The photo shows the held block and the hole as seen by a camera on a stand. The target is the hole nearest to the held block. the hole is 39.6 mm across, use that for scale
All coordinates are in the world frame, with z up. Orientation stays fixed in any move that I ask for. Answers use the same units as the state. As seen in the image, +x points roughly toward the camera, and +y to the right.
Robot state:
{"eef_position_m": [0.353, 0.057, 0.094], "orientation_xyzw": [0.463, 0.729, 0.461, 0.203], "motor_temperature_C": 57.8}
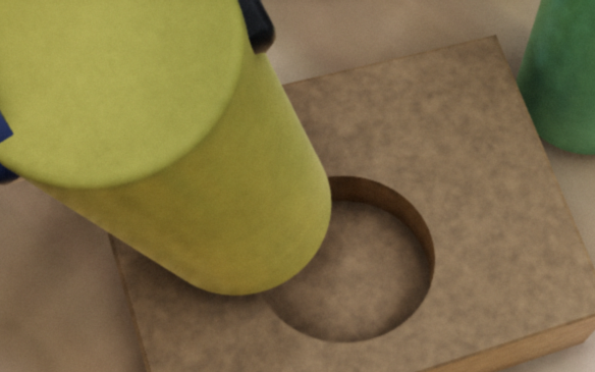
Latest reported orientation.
[0.463, 0.729, 0.461, 0.203]
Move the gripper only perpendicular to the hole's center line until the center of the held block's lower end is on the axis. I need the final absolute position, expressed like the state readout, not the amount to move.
[0.361, 0.078, 0.094]
